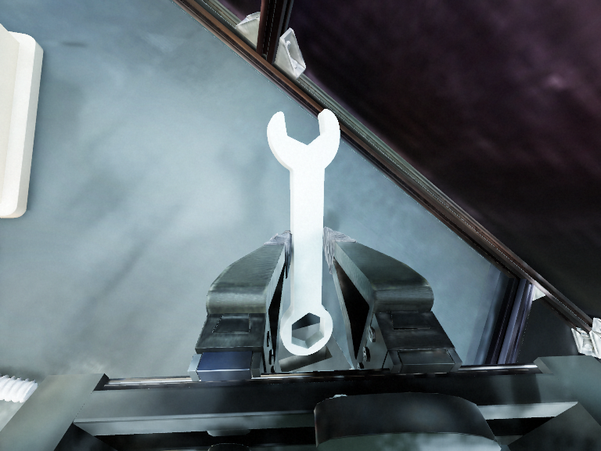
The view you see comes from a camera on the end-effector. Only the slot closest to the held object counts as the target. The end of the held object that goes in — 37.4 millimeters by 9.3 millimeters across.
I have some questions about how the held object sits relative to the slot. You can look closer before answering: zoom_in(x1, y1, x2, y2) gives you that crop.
zoom_in(180, 150, 460, 430)
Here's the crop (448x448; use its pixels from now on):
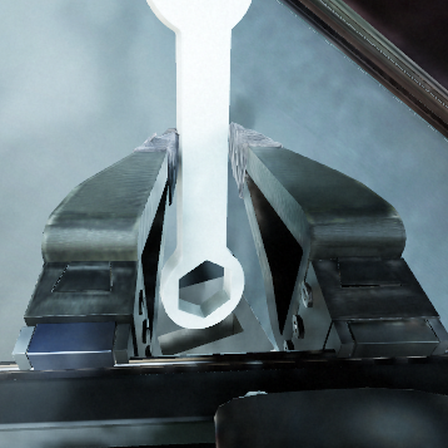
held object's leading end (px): (201,321)
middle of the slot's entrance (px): (201,334)
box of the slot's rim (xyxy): [157, 312, 244, 358]
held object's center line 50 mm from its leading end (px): (202,217)
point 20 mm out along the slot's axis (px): (201,301)
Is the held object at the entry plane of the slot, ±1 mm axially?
no
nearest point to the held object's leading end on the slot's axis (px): (201,320)
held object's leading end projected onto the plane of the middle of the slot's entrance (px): (201,334)
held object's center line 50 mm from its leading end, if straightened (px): (203,229)
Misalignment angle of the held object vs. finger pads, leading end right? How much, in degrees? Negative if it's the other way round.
-0.4
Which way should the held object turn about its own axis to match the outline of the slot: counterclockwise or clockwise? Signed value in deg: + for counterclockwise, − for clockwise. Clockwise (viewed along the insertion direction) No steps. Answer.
2.1
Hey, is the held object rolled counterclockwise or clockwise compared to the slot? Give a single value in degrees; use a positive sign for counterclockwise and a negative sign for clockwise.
-2.1
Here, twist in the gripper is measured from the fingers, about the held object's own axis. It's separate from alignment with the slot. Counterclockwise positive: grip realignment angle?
-15.9°
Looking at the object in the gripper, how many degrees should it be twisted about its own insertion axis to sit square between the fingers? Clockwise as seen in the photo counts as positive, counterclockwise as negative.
15.9°
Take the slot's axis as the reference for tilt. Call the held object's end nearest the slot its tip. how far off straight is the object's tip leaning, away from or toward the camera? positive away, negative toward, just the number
-11.0°
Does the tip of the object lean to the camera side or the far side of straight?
It leans to the camera side, by 11.0°.
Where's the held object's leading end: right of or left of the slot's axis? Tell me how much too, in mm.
right, 0.2 mm
